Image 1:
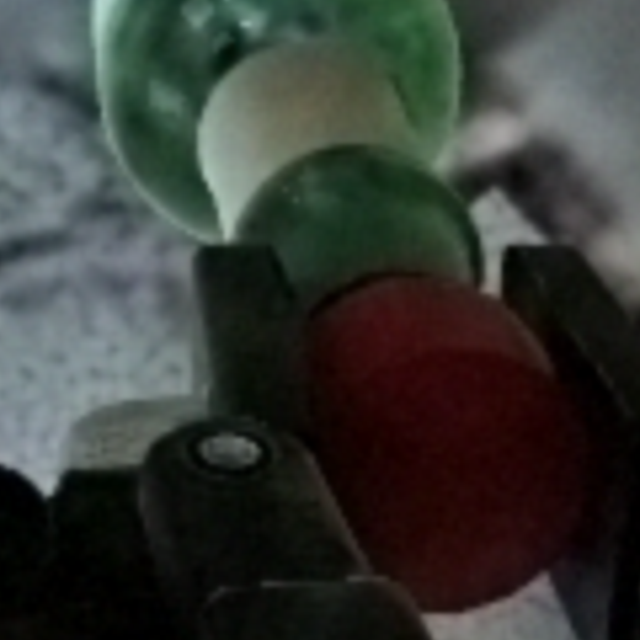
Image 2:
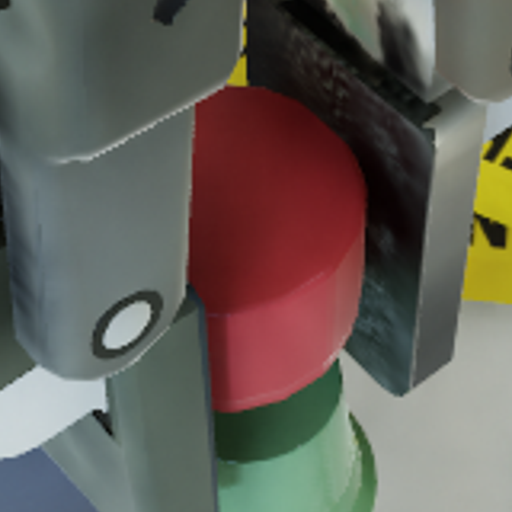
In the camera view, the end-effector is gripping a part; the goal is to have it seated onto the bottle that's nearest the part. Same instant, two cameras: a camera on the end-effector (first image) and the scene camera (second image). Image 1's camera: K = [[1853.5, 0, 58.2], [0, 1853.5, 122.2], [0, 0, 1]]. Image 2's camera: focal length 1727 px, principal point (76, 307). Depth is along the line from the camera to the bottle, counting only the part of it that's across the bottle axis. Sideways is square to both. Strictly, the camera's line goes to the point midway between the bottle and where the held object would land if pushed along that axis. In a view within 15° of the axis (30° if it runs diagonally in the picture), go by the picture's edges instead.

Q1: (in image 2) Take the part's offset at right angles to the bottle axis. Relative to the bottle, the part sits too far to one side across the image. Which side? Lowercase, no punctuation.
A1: left
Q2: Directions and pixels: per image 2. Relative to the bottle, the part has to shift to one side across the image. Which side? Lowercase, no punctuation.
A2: right
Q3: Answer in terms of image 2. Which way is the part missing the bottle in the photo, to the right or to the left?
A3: It's missing it to the left.
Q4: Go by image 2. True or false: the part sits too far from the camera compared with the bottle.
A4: True
